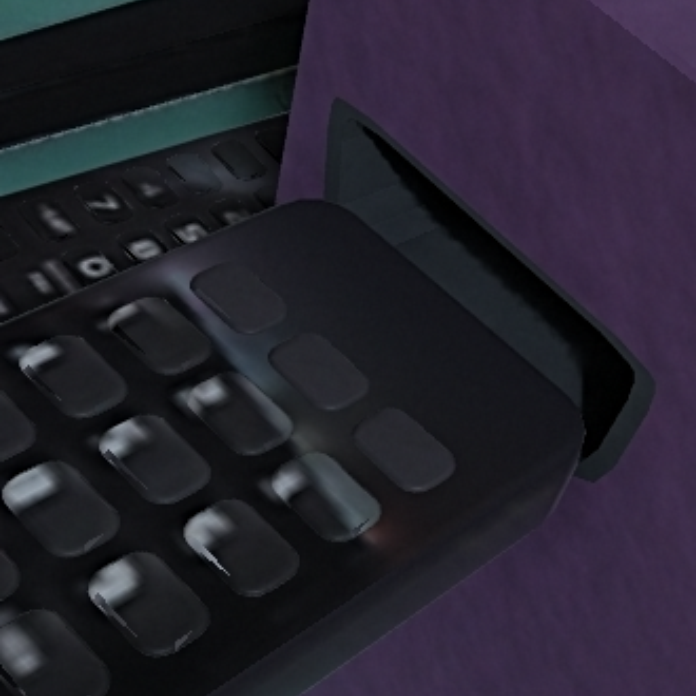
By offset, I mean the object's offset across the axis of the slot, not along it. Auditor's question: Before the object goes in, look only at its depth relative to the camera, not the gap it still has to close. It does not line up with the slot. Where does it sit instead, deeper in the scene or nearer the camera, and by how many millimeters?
Deeper in the scene, 4 mm
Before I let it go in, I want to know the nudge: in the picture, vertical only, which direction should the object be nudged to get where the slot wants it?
Up
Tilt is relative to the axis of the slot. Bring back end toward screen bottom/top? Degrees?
Toward screen top, 3°
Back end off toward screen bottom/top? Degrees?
Toward screen bottom, 3°
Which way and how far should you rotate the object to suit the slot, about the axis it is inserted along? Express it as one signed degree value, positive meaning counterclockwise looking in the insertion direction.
-2°
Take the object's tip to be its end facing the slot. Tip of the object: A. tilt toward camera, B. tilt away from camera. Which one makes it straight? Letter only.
B
